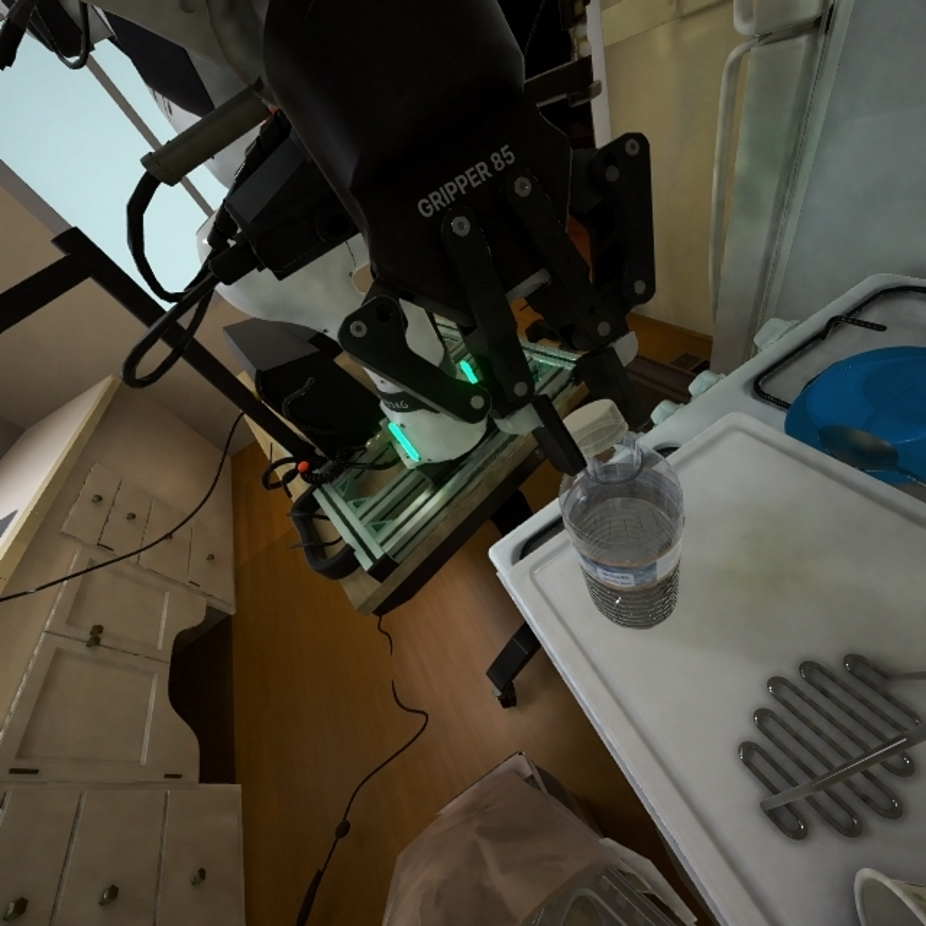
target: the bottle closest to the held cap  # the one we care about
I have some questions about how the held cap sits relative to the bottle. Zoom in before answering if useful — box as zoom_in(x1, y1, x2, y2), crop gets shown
zoom_in(520, 370, 670, 520)
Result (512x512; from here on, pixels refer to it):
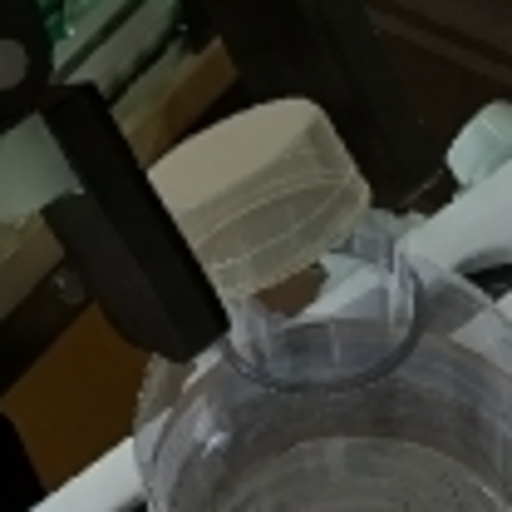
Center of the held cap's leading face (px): (264,240)
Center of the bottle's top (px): (308,260)
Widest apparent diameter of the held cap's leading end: 226 px
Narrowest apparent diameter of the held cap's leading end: 81 px
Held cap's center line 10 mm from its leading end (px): (228,176)
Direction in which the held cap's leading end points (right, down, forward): [0.55, 0.80, 0.25]
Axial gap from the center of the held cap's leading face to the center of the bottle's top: 10 mm
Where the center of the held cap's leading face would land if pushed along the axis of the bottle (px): (273,286)
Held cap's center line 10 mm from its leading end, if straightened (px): (255,188)

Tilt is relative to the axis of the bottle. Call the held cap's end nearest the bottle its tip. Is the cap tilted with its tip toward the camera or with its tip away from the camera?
It's tilted 26° with its tip toward the camera.

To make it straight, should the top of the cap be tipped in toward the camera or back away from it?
It should be tipped 26 degrees in toward the camera.

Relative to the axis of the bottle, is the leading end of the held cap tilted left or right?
Right

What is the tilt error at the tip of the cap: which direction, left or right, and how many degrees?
Right, 17°

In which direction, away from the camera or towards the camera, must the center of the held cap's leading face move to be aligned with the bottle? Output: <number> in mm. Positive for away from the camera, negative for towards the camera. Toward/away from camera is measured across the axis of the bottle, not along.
+3

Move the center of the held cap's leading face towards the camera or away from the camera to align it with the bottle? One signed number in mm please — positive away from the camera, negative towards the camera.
+3
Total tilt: 31 deg
